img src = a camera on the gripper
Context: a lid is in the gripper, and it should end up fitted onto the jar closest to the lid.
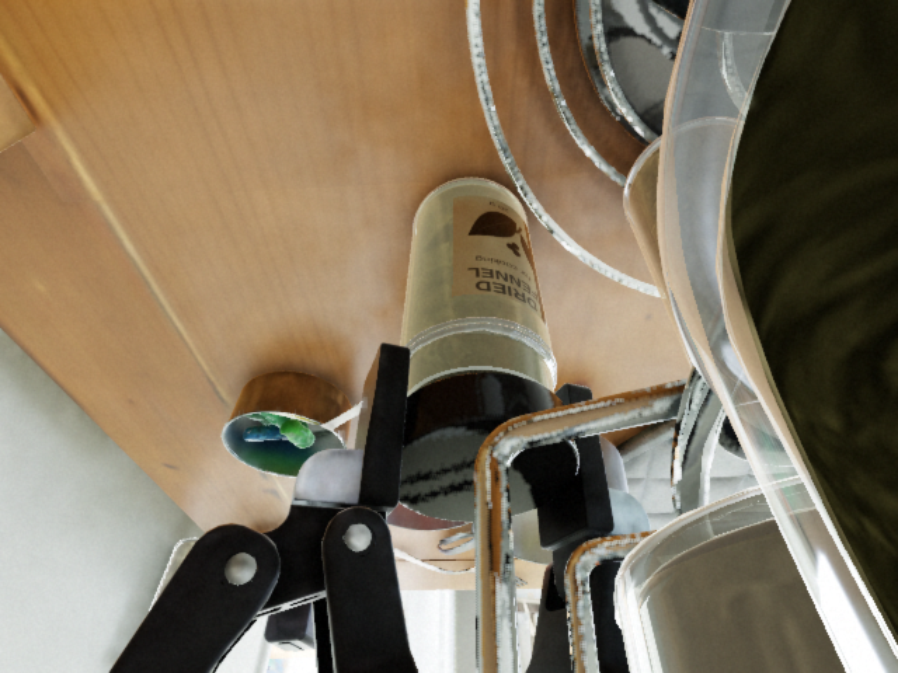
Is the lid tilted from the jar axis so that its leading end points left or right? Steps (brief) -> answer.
Leading end at (476, 433)
10 mm back along its center line: (480, 468)
If it were straight, that would be at (478, 469)
The difference has a component of 2.6 px right
At about 4.29 px/mm, that's 2.6 / 4.29 = 0.6 mm
Its rear end leans asin(0.6 / 10) = 3° that way, so its leading end points left
=> Left
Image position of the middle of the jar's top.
(477, 418)
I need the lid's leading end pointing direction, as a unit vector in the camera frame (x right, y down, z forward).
[-0.05, -0.69, 0.73]
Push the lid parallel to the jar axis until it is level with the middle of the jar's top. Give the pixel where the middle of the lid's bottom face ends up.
(476, 419)
